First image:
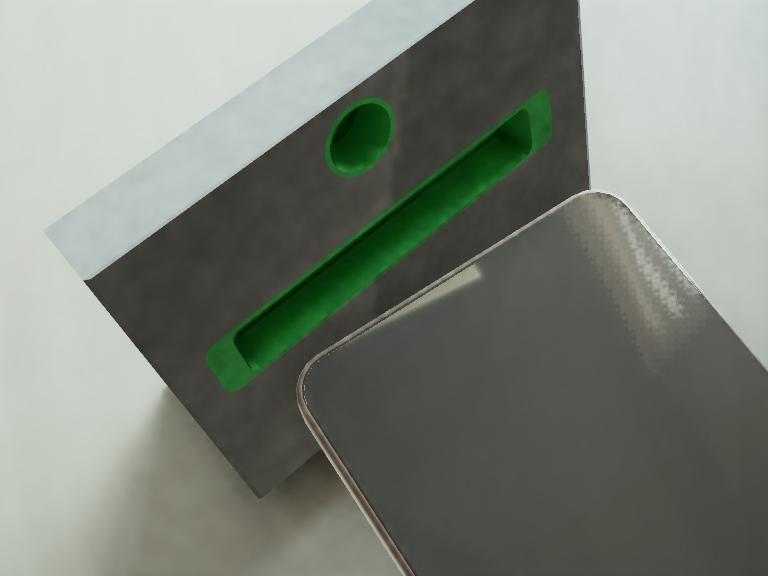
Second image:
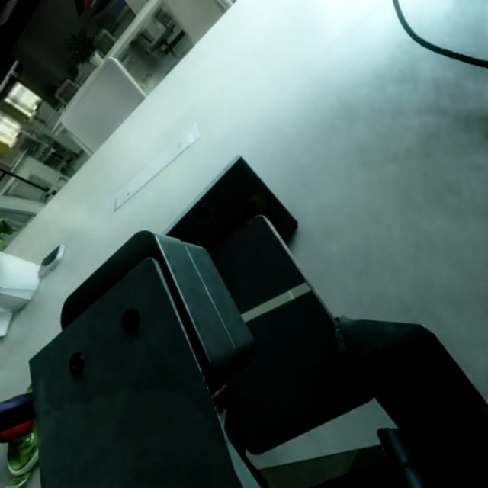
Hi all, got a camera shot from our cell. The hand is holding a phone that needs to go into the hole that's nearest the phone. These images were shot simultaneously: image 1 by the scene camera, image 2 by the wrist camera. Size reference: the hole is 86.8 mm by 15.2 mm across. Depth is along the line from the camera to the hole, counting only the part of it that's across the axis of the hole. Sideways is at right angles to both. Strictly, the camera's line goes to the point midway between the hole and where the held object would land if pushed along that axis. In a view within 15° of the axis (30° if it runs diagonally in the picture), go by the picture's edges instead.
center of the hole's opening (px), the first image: [393, 236]
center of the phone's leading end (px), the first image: [447, 279]
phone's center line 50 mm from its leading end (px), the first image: [591, 474]
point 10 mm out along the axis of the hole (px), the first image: [421, 259]
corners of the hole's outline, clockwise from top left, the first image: [229, 337], [527, 104], [533, 150], [253, 374]
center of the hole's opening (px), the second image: [225, 234]
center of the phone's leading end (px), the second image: [229, 241]
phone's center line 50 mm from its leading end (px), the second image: [248, 284]
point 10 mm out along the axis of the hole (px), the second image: [227, 238]
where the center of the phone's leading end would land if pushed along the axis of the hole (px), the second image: [226, 234]
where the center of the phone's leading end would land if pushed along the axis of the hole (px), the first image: [394, 236]
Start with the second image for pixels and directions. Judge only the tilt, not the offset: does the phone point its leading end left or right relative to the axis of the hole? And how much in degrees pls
left, 1 deg
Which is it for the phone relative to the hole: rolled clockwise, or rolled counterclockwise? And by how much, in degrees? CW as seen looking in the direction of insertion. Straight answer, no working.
clockwise, 1 deg
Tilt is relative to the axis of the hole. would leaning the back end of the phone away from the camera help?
no
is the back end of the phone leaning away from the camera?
yes
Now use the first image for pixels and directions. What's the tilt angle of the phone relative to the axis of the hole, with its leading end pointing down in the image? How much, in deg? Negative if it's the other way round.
-14
